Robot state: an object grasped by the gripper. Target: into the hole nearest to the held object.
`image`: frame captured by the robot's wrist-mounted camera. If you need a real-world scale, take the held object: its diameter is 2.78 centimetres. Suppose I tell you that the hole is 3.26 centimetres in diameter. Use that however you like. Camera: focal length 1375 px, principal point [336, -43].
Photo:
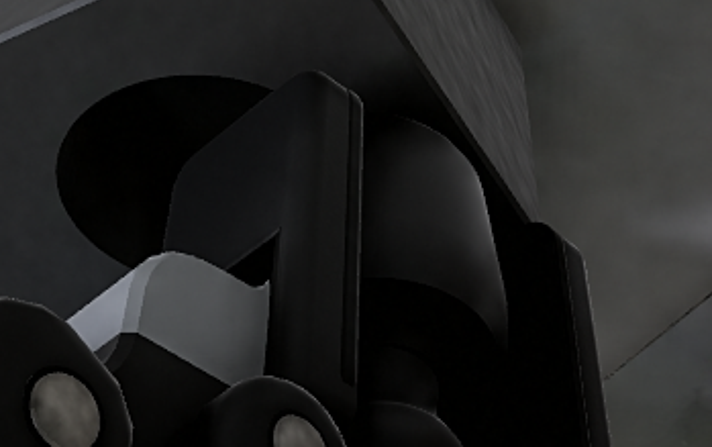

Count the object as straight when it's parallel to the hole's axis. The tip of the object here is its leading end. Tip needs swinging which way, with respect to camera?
Toward the camera.

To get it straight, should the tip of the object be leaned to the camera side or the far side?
Lean it 5° to the camera side.

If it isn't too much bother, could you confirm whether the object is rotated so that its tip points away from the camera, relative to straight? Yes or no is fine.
Yes

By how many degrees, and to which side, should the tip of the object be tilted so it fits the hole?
4° to the right

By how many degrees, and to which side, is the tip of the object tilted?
4° to the left

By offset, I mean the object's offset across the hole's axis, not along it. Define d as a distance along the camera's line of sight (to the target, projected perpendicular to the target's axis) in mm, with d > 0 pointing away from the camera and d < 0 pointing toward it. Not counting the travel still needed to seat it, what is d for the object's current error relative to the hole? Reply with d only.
-1.7

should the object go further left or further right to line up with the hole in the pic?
further left
